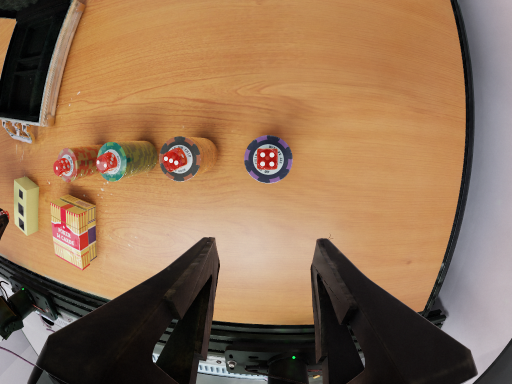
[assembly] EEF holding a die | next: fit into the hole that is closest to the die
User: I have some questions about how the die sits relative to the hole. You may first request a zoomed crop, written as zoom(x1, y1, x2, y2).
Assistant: zoom(0, 160, 100, 260)
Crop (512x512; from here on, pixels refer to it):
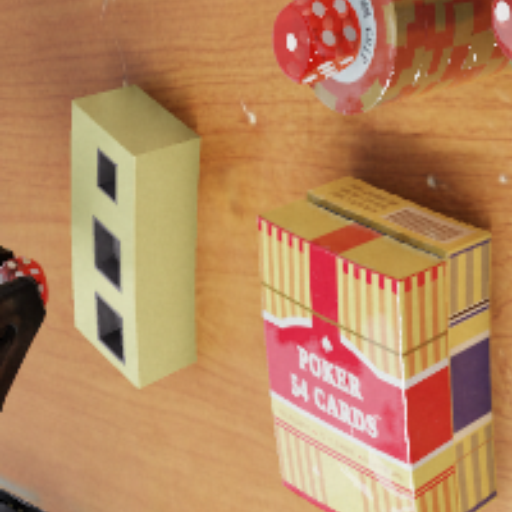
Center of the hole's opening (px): (107, 254)
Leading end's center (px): (39, 284)
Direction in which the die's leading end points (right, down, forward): [0.02, -0.11, 0.99]
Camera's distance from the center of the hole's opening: 50.0 cm
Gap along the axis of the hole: 32.8 mm
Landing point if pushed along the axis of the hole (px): (106, 258)
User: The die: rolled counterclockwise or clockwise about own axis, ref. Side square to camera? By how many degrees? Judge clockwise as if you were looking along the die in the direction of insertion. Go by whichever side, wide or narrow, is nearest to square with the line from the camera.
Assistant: Clockwise, 34°
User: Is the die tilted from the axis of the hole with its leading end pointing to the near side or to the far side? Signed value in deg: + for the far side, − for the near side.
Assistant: 3
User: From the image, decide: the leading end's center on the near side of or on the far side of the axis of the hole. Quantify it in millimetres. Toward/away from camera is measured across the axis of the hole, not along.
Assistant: Can't tell exactly from this view: somewhere between 4.0 mm to the near side and 6.0 mm to the far side. A closer look or another angle would help.
